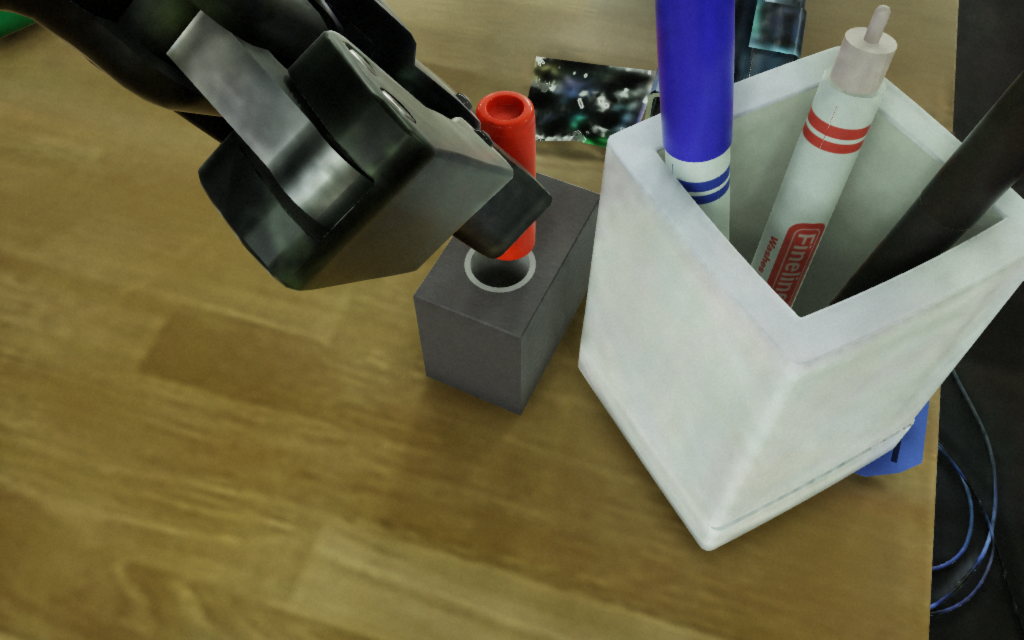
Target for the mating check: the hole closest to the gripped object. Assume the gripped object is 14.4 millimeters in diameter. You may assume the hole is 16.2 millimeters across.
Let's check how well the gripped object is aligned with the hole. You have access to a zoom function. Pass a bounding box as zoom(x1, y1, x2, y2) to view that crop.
zoom(320, 70, 560, 310)
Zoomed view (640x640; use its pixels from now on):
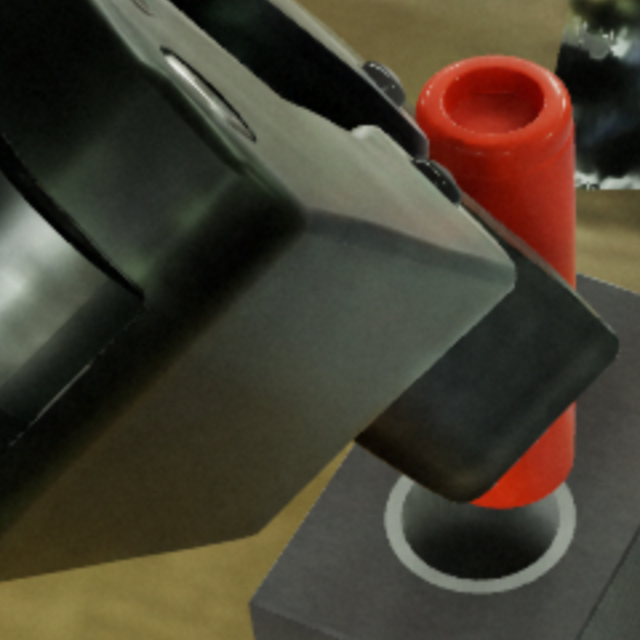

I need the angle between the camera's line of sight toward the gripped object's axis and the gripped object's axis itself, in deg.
43°

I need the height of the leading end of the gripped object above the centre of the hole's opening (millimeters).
6.1 mm

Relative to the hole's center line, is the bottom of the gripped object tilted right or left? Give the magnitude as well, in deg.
0°

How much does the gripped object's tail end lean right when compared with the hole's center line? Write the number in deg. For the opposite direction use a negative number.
0

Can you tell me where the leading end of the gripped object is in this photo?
(502, 456)

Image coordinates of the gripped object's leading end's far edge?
(501, 403)

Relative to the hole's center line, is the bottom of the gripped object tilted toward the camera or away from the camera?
Toward

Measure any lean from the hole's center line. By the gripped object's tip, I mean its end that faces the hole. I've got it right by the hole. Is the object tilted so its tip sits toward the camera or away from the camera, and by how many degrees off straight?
Tip toward the camera, 3°

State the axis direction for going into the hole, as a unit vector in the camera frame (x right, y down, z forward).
[0.00, 0.57, 0.82]

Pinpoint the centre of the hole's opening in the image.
(480, 516)

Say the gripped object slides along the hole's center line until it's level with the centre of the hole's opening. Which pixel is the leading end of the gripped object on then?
(502, 494)

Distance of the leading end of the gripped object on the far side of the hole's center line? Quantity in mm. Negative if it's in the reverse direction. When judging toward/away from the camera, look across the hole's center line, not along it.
+2.9

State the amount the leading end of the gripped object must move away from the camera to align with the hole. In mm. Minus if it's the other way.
-2.9
